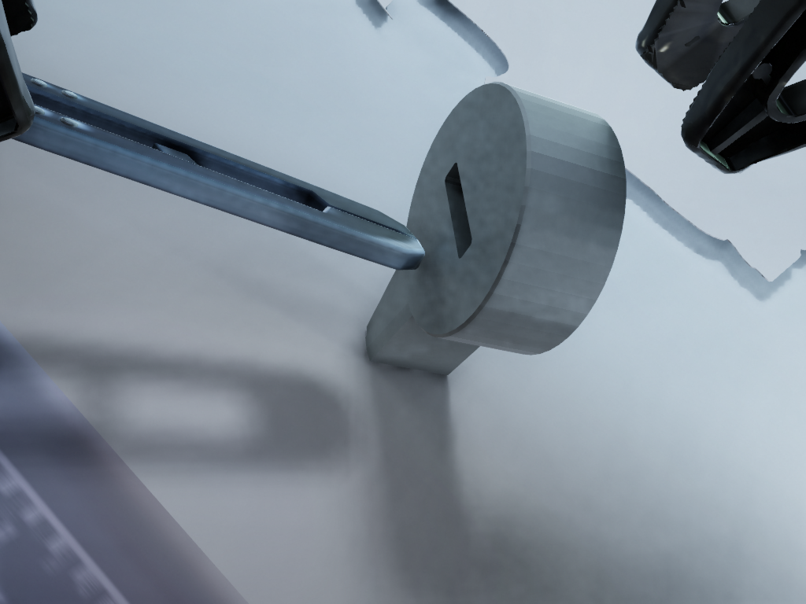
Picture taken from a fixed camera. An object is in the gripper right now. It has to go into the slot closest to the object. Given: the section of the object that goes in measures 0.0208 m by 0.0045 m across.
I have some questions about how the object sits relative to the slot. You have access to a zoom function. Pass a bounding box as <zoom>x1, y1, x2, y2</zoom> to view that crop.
<zoom>0, 0, 500, 500</zoom>
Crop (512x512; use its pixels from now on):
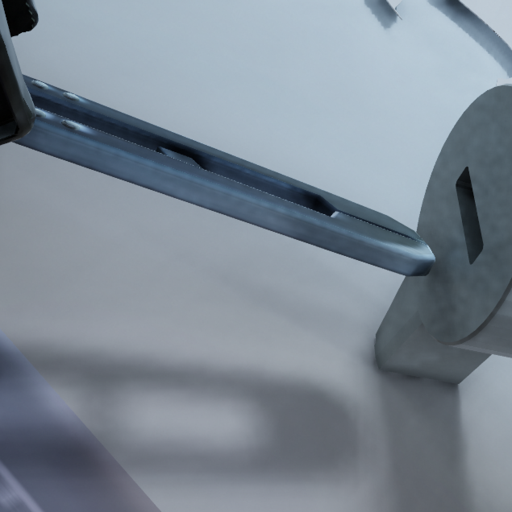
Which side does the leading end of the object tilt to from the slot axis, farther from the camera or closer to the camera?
farther
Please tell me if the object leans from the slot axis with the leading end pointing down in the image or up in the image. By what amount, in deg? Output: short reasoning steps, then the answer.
Leading end at (424,254)
50 mm back along its center line: (176,164)
If it were straight, that would be at (163,193)
The difference has a component of 31.5 px up in the image
At about 5.89 px/mm, that's 31.5 / 5.89 = 5.3 mm
Its back end leans asin(5.3 / 50) = 6° that way, so its leading end points down in the image
Answer: 6 degrees down
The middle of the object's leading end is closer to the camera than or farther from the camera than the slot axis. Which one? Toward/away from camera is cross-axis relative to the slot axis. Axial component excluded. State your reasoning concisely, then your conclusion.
Leading end at (424,254), slot at (468,214)
Gap along the axis ≈ 3.4 mm
Pushed straight in, it lands at (440,258)
Its miss has a component of 17.2 px farther from the camera
Scale that way ≈ 2.14 px/mm
Offset = 17.2 / 2.14 = 8.0 mm
Answer: farther
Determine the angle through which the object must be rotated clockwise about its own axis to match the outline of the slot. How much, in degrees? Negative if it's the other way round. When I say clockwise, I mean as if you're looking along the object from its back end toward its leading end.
25
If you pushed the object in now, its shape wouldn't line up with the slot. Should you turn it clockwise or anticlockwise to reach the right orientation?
Turn it clockwise.
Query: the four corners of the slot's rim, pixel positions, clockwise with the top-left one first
(467,164), (484,247), (470,266), (455,183)
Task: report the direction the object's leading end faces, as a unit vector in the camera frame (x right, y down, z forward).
[0.84, 0.28, 0.47]
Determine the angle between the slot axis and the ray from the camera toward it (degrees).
65
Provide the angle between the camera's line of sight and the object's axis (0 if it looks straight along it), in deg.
63
